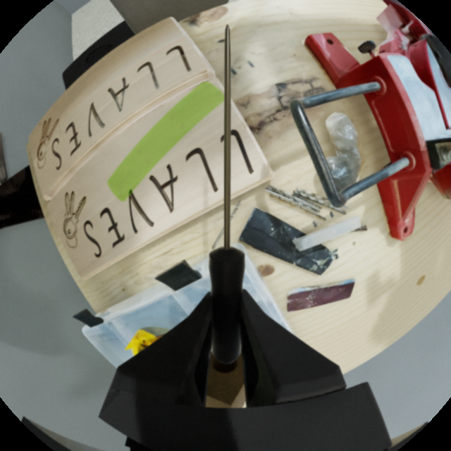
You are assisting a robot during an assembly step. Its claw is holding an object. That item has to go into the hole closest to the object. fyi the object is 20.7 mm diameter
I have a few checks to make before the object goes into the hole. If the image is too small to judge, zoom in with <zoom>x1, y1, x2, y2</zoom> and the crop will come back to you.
<zoom>120, 261, 310, 451</zoom>
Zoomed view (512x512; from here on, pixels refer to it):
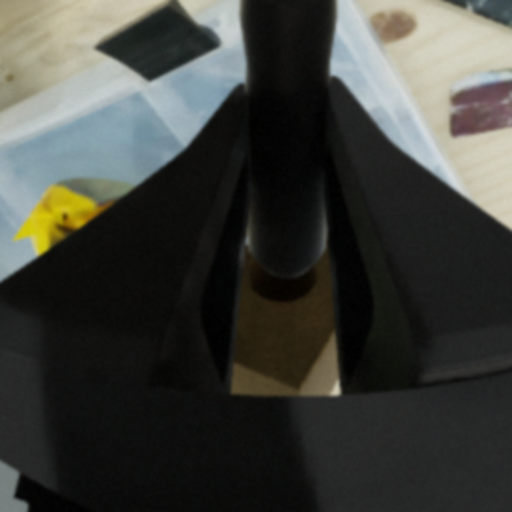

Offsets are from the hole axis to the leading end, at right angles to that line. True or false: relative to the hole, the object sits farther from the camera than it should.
False

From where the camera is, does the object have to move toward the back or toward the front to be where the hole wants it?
back

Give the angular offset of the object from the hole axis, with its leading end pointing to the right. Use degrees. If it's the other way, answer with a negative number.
-1

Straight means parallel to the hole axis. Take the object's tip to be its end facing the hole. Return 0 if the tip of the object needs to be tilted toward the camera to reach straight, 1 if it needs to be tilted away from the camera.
0

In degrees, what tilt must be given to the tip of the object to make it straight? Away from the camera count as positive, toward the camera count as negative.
-5°
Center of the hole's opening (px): [282, 275]
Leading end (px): [286, 258]
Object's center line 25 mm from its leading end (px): [286, 204]
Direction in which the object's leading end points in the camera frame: [0.00, 0.96, 0.29]
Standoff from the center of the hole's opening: 22.8 mm
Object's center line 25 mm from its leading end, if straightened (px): [284, 198]
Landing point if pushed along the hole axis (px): [288, 301]
